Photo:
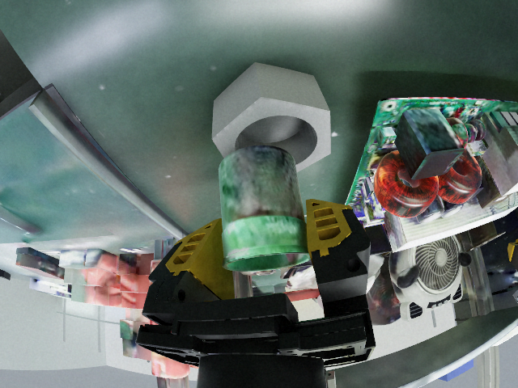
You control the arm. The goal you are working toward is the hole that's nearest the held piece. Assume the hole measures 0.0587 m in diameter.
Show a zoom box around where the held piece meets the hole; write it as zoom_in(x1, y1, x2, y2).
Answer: zoom_in(120, 70, 370, 320)
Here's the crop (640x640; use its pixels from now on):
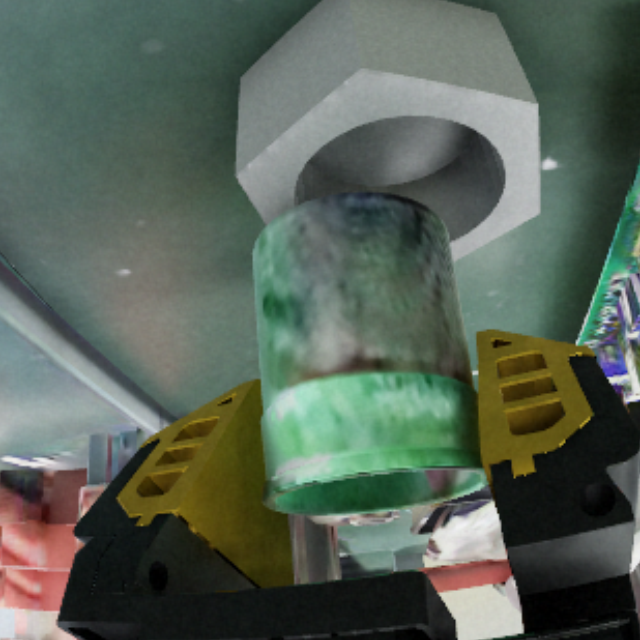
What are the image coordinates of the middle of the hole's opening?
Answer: (401, 195)
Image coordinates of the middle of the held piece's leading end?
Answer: (351, 250)
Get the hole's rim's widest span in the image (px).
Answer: 213
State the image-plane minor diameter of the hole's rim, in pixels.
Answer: 138
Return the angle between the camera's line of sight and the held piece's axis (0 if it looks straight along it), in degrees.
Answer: 57
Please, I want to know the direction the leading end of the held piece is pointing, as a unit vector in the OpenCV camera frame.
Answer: [-0.10, -0.88, 0.46]
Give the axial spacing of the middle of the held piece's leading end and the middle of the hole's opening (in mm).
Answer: 5.4
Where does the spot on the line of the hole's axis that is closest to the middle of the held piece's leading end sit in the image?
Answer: (404, 210)
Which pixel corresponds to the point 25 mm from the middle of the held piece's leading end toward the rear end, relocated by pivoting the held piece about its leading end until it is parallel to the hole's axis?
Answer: (359, 325)
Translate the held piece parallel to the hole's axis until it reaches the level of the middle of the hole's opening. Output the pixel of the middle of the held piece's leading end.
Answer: (349, 235)
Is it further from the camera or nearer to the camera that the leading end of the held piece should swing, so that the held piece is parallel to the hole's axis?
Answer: Further
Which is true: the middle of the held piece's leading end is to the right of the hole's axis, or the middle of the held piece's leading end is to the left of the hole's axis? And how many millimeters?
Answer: 16.2 mm left
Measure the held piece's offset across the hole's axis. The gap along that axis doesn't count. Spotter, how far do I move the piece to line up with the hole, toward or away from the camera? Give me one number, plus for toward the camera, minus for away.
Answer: +15.1 mm
